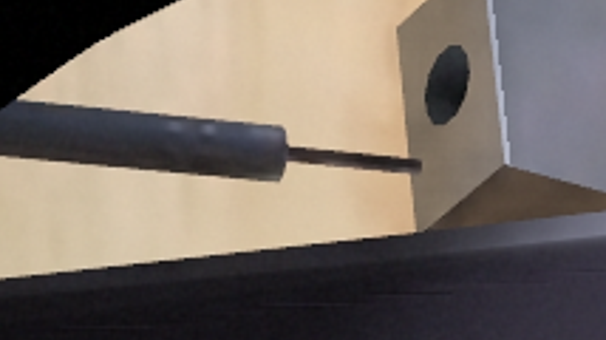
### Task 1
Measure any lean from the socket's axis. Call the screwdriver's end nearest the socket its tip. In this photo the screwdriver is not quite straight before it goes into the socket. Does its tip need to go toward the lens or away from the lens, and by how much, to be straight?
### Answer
Away from the lens, 11.7°
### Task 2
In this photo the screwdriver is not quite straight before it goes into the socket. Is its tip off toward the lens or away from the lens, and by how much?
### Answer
Toward the lens, 11.7°
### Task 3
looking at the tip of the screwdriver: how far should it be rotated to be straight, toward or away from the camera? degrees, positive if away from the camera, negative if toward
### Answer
+11.7°
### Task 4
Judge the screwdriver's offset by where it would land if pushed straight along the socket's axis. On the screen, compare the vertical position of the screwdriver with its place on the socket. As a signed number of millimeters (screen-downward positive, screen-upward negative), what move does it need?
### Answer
-8.6 mm
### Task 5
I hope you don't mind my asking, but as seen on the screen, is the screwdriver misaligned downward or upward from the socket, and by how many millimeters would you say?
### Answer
Downward, 8.6 mm
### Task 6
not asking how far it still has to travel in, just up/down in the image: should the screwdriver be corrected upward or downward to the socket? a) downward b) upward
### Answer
b
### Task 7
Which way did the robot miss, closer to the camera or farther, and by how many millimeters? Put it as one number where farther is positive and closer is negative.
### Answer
-1.5 mm
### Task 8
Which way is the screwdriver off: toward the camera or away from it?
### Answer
Toward the camera, 1.5 mm.
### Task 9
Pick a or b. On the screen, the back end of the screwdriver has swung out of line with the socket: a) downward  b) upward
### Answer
a
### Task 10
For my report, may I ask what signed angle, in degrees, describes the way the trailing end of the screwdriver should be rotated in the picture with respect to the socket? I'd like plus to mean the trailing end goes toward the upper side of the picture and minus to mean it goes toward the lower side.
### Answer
+9.1°
